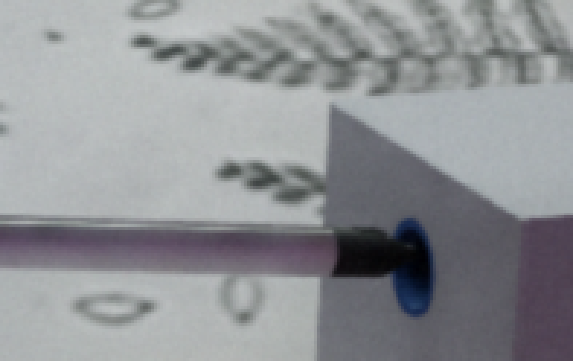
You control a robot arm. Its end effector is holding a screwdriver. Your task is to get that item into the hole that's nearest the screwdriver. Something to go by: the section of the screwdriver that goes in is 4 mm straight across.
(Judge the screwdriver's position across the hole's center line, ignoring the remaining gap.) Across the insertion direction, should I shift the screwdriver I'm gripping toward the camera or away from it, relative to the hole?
I should shift it away from the camera.

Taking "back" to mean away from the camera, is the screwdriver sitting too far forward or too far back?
too far forward

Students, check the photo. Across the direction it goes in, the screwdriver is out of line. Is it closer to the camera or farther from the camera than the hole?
Closer

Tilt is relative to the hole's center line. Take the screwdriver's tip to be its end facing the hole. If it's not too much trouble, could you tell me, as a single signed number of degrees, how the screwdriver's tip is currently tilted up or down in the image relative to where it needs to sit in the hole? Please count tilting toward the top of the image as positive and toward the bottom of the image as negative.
-6°

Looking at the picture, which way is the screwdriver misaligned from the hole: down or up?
Up

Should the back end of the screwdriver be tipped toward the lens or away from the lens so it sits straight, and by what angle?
Away from the lens, 5°

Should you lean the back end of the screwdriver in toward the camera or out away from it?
away
